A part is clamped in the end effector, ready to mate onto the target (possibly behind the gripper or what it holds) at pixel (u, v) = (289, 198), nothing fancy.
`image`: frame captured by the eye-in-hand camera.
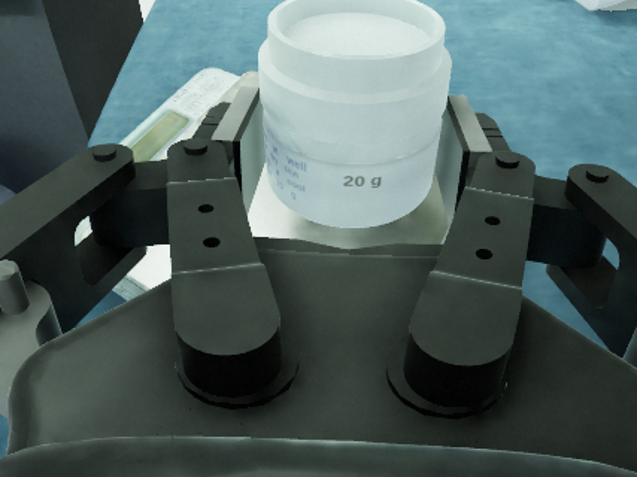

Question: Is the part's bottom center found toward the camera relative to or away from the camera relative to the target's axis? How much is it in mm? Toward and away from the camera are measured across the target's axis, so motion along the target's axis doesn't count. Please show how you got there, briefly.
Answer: Bottom at (349, 175), target at (289, 198)
Gap along the axis ≈ 17.5 mm
Pushed straight on, it lands at (348, 211)
Its miss has a component of 14.7 px toward the camera
Scale that way ≈ 2.46 px/mm
Offset = 14.7 / 2.46 = 6.0 mm
Answer: 6.0 mm toward
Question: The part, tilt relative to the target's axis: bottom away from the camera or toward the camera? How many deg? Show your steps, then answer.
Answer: If it were straight, the part would be seen about 41° from end-on
It's seen about 51° from end-on
Its top leans 51 - 41 = 10° away from the camera, so its bottom points toward the camera
Answer: 10° toward
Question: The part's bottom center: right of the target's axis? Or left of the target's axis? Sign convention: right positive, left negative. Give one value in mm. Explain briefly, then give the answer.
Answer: Bottom at (349, 175), target at (289, 198)
Gap along the axis ≈ 17.5 mm
Pushed straight on, it lands at (348, 211)
Its miss has a component of 58.4 px right
Scale that way ≈ 3.17 px/mm
Offset = 58.4 / 3.17 = 18.4 mm
Answer: 18.4
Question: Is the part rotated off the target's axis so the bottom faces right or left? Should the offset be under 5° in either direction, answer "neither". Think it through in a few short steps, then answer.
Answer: Bottom at (349, 175)
30 mm back along its center line: (353, 86)
If it were straight, that would be at (352, 97)
The difference has a component of 3.0 px right
At about 3.86 px/mm, that's 3.0 / 3.86 = 0.8 mm
Its top leans asin(0.8 / 30) = 2° that way, so its bottom points left
Answer: neither
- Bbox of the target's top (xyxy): [73, 67, 486, 404]
